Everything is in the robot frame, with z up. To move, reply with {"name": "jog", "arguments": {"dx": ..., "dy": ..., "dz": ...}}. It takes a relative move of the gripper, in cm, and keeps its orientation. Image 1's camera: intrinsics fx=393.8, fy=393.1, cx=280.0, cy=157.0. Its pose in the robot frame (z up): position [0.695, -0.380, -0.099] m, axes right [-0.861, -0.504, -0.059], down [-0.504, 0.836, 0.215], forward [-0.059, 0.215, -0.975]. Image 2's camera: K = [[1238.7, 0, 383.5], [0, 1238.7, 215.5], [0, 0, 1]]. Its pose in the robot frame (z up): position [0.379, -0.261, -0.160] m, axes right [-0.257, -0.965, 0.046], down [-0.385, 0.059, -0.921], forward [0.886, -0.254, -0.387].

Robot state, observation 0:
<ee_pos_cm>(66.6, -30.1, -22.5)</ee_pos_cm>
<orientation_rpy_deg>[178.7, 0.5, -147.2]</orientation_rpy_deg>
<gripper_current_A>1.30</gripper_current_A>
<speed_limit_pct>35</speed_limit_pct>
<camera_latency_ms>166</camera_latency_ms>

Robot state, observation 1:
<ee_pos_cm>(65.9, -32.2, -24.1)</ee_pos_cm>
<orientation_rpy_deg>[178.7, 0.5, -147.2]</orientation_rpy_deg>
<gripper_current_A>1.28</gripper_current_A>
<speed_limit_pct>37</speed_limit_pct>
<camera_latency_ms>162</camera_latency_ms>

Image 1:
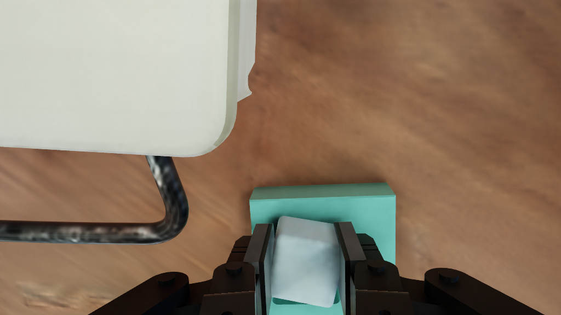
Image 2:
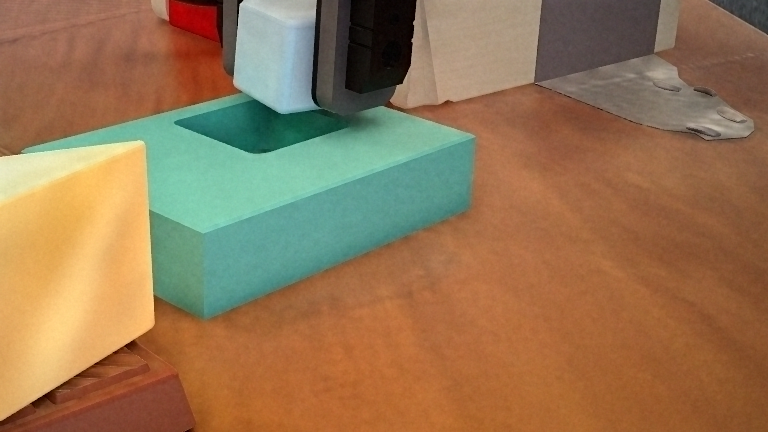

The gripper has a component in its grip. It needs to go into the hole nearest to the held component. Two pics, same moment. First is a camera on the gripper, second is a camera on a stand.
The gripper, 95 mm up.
{"name": "jog", "arguments": {"dx": 0.0, "dy": 0.0, "dz": 9.5}}
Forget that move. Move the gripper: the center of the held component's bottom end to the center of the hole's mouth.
{"name": "jog", "arguments": {"dx": -0.7, "dy": 1.1, "dz": -0.4}}
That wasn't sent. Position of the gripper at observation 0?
(66.6, -30.1, -22.5)
